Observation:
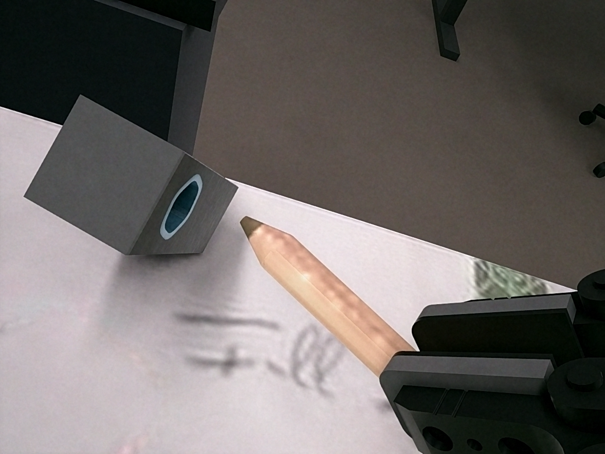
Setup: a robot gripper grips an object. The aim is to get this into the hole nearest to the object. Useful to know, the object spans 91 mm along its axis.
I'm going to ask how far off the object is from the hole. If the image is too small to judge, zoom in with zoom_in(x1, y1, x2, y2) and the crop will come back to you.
zoom_in(80, 40, 420, 380)
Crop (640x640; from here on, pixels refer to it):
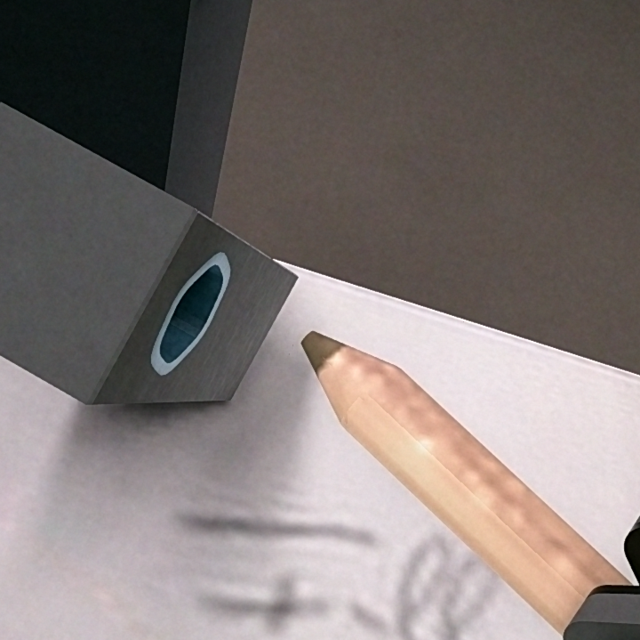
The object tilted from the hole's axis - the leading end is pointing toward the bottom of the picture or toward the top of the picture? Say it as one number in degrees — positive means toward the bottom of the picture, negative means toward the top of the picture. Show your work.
Leading end at (307, 337)
50 mm back along its center line: (569, 584)
If it were straight, that would be at (618, 510)
The difference has a component of 88.1 px toward the bottom of the picture
At about 7.31 px/mm, that's 88.1 / 7.31 = 12.1 mm
Its tail end leans asin(12.1 / 50) = 14° that way, so its leading end points toward the top of the picture
Final answer: -14
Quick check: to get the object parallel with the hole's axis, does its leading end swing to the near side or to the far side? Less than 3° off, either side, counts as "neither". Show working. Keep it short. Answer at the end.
If it were straight, the object would be seen about 79° from end-on
It's seen about 77° from end-on
Its tail end leans 79 - 77 = 2° to the near side, so its leading end points to the far side
Final answer: neither
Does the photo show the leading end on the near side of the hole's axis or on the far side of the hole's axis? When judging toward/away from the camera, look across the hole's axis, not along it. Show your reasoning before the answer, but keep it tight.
Leading end at (307, 337), hole at (192, 314)
Gap along the axis ≈ 19.4 mm
Pushed straight in, it lands at (191, 273)
Its miss has a component of 21.5 px to the near side
Scale that way ≈ 2.11 px/mm
Offset = 21.5 / 2.11 = 10.2 mm
Final answer: Near side
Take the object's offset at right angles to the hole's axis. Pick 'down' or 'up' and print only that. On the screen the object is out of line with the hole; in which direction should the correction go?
down
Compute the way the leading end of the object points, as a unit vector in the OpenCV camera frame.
[-0.73, -0.67, 0.14]
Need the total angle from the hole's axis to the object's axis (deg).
14°
